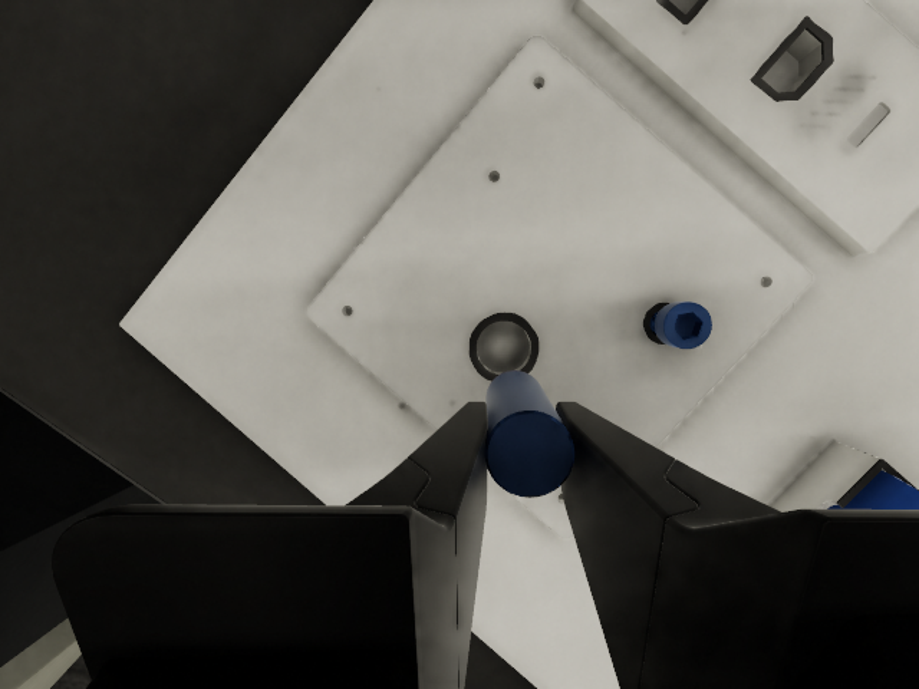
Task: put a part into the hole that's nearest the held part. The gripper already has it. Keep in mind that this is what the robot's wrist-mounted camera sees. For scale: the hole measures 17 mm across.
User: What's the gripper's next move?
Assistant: Shift the part 2.5 mm left and 12.5 mm toward the top of the picture. Then guide it straight in.
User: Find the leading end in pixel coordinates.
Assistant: (514, 398)
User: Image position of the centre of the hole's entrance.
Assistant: (503, 348)
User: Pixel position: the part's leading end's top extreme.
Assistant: (515, 370)
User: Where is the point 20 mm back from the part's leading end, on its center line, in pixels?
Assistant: (519, 415)
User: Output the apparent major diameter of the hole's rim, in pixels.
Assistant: 55
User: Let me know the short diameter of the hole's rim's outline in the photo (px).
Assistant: 55
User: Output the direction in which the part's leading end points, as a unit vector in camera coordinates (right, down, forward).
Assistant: [0.06, -0.09, 0.99]
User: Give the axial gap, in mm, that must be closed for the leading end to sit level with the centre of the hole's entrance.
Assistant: Can't tell exactly from nearly end-on: roughly 13 to 29 mm. A side view would settle it.
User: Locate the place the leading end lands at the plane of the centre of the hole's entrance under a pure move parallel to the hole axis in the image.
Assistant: (511, 388)
